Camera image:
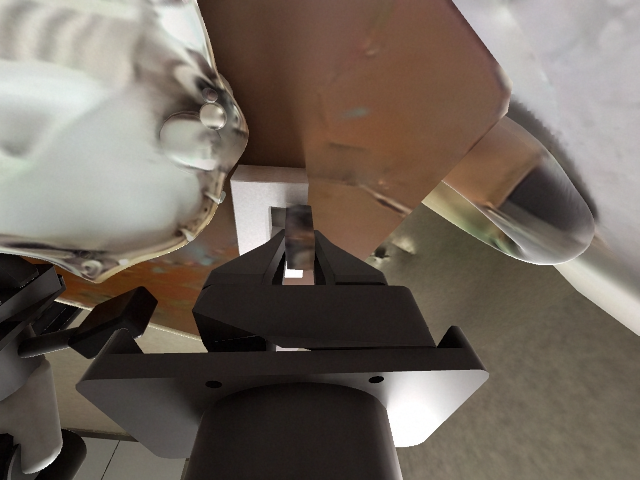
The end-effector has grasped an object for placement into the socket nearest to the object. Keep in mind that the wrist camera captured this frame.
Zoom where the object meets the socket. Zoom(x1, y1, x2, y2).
zoom(240, 170, 350, 280)
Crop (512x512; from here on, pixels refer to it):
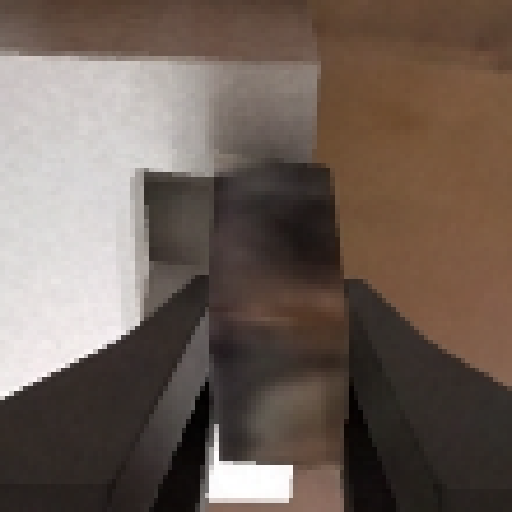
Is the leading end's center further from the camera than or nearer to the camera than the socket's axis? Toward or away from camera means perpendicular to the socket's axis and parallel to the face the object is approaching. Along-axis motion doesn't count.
Nearer
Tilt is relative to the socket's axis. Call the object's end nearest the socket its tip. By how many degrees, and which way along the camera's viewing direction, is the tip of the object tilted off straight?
1.9° away from the camera
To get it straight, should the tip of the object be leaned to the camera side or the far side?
Lean it 1.9° to the camera side.
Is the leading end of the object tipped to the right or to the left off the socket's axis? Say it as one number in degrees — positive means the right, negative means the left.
-0.2
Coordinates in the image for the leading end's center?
[272, 237]
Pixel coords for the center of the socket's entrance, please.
[203, 262]
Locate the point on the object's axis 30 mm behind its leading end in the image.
[280, 341]
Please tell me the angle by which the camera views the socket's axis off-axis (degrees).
30.8 degrees
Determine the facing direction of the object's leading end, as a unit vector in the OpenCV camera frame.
[-0.11, -0.53, 0.84]
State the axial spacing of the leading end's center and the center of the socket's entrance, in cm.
0.11 cm
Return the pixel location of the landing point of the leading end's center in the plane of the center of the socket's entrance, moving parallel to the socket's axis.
[272, 234]
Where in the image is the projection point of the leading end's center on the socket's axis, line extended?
[203, 265]
